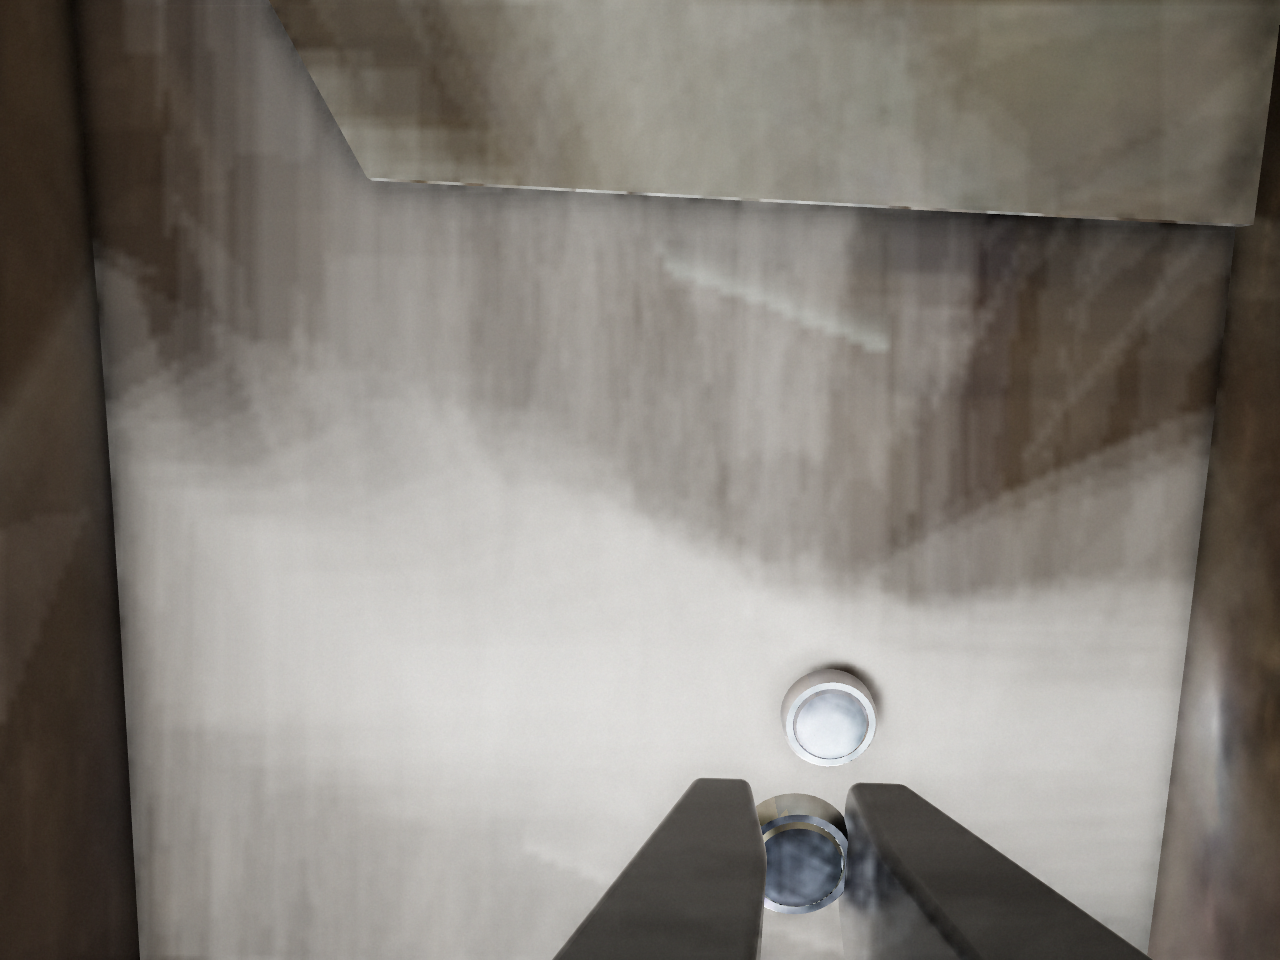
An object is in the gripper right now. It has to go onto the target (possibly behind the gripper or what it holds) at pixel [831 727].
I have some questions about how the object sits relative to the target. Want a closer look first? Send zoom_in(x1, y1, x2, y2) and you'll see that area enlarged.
zoom_in(670, 570, 1020, 920)
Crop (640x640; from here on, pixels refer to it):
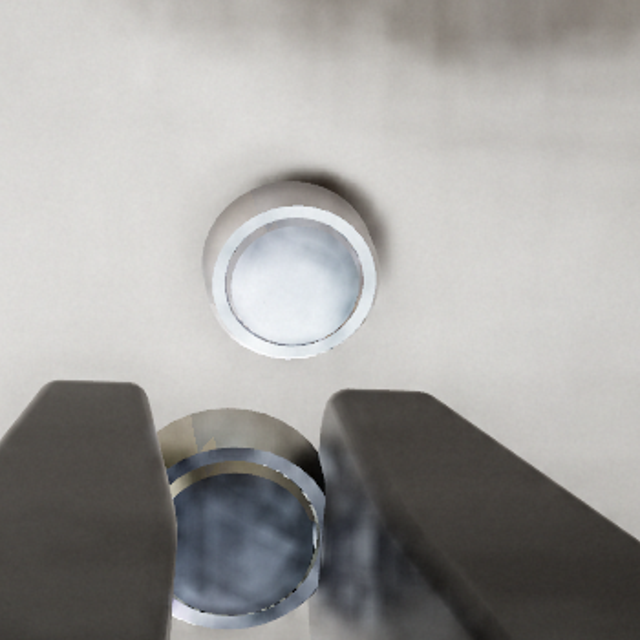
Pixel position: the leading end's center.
[224, 499]
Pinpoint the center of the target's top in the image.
[295, 287]
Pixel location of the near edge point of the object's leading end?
[199, 406]
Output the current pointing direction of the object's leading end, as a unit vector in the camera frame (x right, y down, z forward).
[0.00, -0.28, 0.96]
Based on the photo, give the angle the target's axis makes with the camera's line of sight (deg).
25
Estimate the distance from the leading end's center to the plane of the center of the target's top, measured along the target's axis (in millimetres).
24.5
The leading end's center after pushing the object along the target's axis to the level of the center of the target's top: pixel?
[175, 261]
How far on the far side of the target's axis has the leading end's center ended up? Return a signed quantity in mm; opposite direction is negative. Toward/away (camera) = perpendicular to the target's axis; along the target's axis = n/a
-2.9
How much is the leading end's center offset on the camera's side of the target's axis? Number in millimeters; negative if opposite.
2.9
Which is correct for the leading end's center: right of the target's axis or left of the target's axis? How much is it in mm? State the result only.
5.5 mm left
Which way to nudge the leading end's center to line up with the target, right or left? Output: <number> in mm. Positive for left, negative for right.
-5.5
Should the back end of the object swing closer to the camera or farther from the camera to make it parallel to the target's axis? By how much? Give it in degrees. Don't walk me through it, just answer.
2 deg closer
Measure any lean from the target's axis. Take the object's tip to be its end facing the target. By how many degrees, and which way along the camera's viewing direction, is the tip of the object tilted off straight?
2° toward the camera
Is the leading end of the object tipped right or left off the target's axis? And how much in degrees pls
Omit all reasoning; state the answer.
1 deg right
